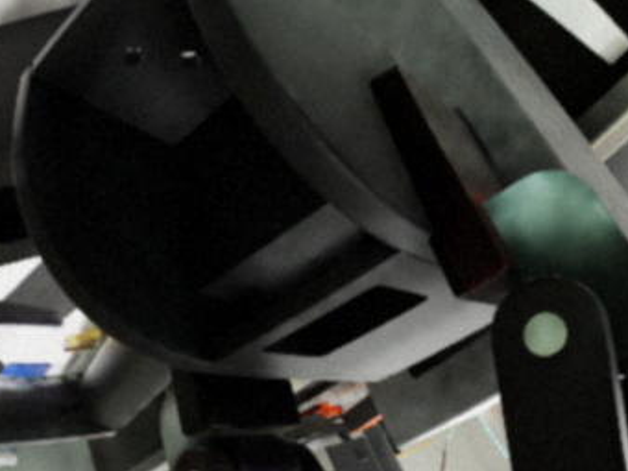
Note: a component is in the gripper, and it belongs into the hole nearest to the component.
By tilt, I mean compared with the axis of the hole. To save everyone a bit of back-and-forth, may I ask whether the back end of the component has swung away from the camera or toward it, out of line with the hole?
Toward
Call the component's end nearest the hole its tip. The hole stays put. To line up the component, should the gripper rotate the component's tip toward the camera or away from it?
Rotate the tip 7.9° toward the camera.
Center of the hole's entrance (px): [435, 246]
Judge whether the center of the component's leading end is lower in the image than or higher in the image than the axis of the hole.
Lower
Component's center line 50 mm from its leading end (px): [263, 183]
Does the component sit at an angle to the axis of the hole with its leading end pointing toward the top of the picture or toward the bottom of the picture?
Down
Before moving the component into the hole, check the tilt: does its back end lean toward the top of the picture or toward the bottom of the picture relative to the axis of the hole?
Up
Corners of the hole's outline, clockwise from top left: [336, 220], [457, 104], [568, 276], [413, 380]
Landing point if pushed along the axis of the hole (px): [439, 249]
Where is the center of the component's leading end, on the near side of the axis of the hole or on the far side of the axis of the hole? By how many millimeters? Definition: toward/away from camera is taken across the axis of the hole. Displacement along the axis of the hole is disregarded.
Near side, 1.0 mm
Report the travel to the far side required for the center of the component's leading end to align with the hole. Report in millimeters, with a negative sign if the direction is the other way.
1.0
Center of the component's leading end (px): [421, 249]
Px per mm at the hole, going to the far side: 3.5
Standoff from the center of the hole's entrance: 6.7 mm
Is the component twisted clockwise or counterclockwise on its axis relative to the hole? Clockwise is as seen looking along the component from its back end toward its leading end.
Clockwise
